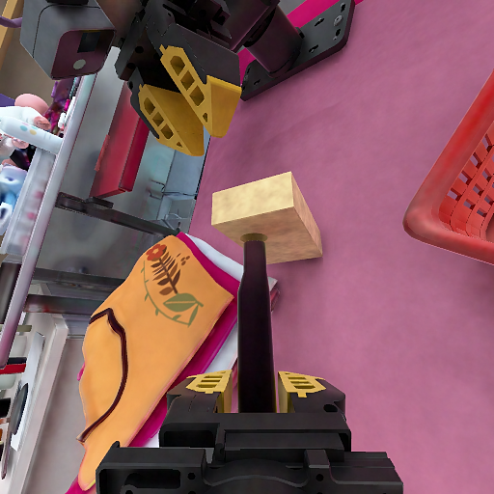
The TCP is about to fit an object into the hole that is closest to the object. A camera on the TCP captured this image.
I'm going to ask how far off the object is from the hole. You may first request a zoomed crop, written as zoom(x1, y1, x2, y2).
zoom(160, 180, 320, 340)
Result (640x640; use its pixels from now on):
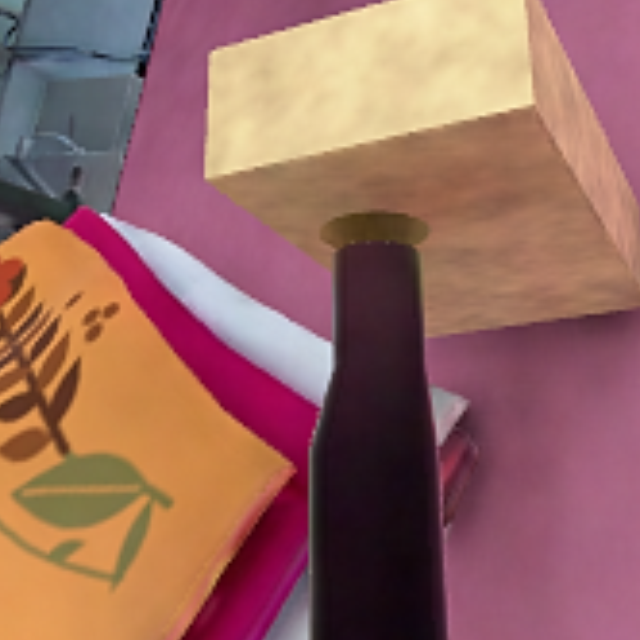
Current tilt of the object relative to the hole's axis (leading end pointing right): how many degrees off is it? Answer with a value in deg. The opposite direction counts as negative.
1
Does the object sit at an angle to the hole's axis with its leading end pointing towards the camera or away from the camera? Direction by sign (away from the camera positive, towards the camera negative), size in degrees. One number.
0
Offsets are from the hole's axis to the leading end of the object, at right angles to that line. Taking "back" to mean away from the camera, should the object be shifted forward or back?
back
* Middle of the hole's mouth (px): (374, 233)
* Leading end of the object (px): (376, 253)
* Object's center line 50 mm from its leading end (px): (376, 514)
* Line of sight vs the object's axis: 69°
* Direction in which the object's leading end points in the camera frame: [0.01, -0.94, 0.35]
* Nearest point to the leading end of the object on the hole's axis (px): (375, 283)
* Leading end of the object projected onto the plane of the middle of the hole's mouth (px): (375, 200)
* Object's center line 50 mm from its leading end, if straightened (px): (382, 514)
